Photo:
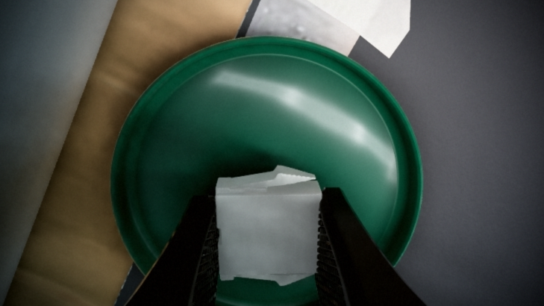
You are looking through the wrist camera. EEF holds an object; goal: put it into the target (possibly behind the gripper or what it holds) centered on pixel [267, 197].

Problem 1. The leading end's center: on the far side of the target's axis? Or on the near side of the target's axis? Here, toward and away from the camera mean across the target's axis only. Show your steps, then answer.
Leading end at (268, 219), target at (267, 197)
Gap along the axis ≈ 6.0 mm
Pushed straight in, it lands at (268, 210)
Its miss has a component of 13.5 px to the far side
Scale that way ≈ 3.33 px/mm
Offset = 13.5 / 3.33 = 4.1 mm
Answer: far side
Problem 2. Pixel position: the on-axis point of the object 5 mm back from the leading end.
(269, 227)
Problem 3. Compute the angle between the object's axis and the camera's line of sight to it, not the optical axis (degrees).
25 deg
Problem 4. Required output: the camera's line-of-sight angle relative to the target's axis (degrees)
22 deg
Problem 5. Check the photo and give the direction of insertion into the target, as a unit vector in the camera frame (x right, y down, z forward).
[-0.02, -0.26, 0.97]
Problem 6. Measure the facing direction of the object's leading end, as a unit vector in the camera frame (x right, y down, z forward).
[-0.02, -0.27, 0.96]
